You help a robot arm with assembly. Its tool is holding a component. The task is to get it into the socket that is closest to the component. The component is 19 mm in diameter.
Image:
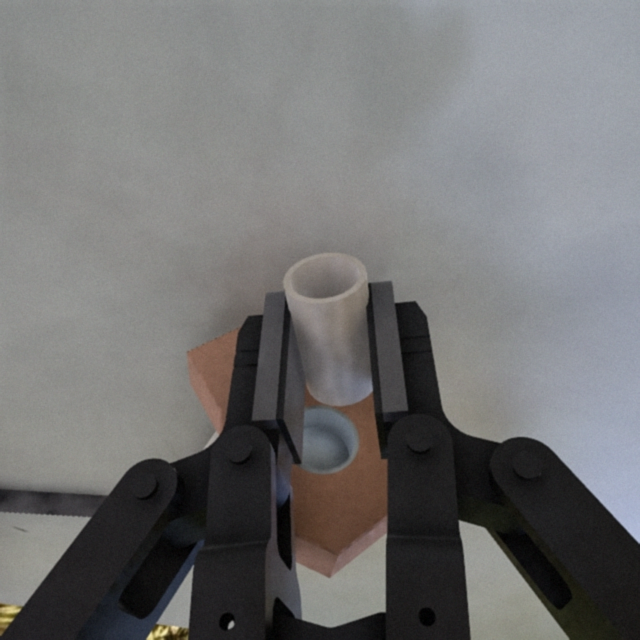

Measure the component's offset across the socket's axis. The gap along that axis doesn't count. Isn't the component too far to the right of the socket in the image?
Yes

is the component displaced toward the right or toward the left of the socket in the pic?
toward the right

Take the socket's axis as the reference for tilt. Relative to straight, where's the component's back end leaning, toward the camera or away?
It's leaning away from the camera.

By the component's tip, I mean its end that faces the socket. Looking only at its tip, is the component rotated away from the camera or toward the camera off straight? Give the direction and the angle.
Toward the camera, 4°

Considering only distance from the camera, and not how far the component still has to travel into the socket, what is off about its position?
It is too far from the camera
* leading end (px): [341, 378]
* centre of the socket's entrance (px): [320, 438]
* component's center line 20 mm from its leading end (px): [332, 322]
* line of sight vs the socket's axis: 30 deg
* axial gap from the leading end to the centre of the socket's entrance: 25.7 mm
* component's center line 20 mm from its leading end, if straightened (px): [353, 329]
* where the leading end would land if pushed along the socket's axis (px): [329, 428]
